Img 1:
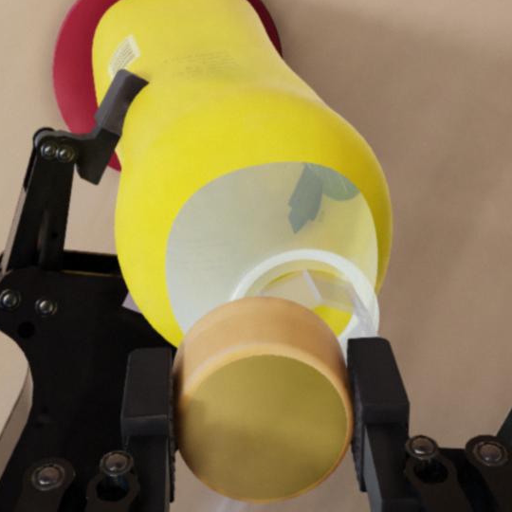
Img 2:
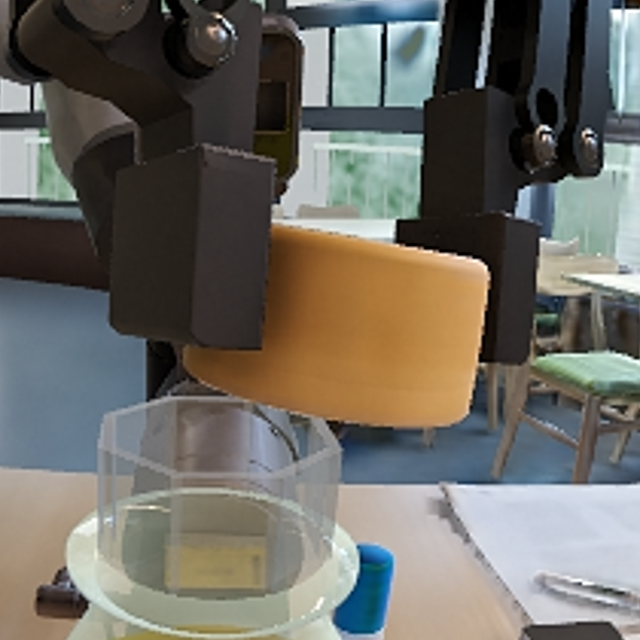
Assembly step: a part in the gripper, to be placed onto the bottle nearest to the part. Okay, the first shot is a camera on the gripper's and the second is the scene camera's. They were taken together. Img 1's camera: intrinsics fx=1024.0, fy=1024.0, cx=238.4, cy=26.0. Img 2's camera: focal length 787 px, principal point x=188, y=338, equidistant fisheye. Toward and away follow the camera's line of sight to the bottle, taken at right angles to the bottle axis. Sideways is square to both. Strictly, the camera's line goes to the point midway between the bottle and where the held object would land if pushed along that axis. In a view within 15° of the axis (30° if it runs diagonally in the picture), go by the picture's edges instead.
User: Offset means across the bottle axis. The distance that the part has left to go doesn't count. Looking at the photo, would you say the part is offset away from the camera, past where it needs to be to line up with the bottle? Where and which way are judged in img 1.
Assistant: No
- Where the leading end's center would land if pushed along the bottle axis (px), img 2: x=322, y=420
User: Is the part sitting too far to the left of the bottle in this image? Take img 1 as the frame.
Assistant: Yes
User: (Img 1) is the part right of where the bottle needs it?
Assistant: no
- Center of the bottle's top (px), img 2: x=217, y=431
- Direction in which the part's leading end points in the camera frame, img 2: [-0.15, 0.98, 0.15]
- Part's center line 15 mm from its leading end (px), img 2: x=348, y=249
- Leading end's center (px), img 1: x=259, y=373
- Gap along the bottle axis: 3.8 mm
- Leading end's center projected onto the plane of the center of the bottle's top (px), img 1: x=254, y=362
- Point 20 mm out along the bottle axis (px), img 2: x=224, y=237
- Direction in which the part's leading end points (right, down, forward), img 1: [-0.04, -0.24, 0.97]
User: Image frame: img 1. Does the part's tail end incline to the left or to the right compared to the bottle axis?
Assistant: Left
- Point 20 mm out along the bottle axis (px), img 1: x=350, y=423
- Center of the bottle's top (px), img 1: x=319, y=361
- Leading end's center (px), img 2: x=325, y=387
